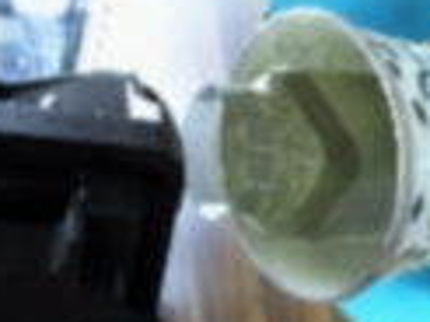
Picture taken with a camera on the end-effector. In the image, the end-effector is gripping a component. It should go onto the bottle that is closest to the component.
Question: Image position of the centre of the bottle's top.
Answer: (211, 150)
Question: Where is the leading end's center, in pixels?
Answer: (140, 156)
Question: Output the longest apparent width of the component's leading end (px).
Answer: 153 px
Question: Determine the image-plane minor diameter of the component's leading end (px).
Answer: 79 px
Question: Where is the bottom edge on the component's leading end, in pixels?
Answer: (149, 234)
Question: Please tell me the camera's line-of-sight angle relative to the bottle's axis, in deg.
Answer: 58°
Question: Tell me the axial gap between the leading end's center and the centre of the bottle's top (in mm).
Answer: 15.9 mm
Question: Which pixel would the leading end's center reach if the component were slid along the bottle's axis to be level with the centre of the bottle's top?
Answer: (186, 156)
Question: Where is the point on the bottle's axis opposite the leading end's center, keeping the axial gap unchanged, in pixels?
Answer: (163, 149)
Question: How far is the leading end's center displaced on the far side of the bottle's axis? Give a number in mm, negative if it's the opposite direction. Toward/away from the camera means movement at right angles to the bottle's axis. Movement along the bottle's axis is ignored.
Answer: 14.7
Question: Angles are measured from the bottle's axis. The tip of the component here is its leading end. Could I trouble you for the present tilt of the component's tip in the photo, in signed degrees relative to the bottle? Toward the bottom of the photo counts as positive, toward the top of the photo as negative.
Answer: -9°
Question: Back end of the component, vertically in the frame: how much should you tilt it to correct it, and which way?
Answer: 9°, up
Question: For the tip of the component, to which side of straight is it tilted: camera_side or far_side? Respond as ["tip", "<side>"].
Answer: ["tip", "far_side"]
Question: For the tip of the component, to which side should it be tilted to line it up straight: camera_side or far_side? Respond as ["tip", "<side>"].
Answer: ["tip", "camera_side"]
